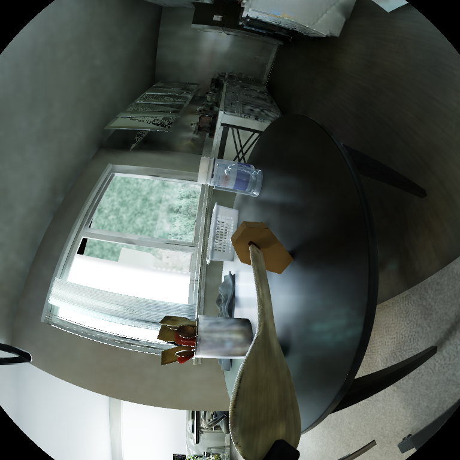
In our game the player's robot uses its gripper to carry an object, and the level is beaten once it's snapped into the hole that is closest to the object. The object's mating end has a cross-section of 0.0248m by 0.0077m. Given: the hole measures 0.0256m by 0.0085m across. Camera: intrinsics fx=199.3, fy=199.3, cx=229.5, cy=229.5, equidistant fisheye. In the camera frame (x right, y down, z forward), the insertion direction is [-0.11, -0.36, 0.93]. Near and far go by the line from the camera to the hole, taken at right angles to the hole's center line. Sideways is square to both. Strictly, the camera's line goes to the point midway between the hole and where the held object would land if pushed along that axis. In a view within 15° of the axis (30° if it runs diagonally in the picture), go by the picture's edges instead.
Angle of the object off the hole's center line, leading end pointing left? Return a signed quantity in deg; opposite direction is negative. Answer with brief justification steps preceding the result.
Leading end at [255, 249]
50 mm back along its center line: [257, 262]
If it were straight, that would be at [263, 264]
The difference has a component of 4.7 px left
At about 0.68 px/mm, that's 4.7 / 0.68 = 6.9 mm
Its rear end leans asin(6.9 / 50) = 8° that way, so its leading end points right
So: -8
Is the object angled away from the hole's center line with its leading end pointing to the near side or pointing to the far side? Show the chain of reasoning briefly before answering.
Leading end at [255, 249]
50 mm back along its center line: [257, 262]
If it were straight, that would be at [263, 264]
The difference has a component of 3.6 px to the near side
At about 0.56 px/mm, that's 3.6 / 0.56 = 6.4 mm
Its rear end leans asin(6.4 / 50) = 7° that way, so its leading end points to the far side
So: far side
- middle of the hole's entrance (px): [254, 246]
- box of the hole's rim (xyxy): [247, 240, 261, 251]
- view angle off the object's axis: 24°
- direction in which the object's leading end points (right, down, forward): [0.07, -0.31, 0.95]
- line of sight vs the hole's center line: 29°
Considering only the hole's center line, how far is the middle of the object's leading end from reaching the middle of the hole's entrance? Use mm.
Can't tell exactly at this size: about 0 to 21 mm. A closer look would settle it.
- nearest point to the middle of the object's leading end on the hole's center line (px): [255, 248]
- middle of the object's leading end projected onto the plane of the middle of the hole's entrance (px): [254, 247]
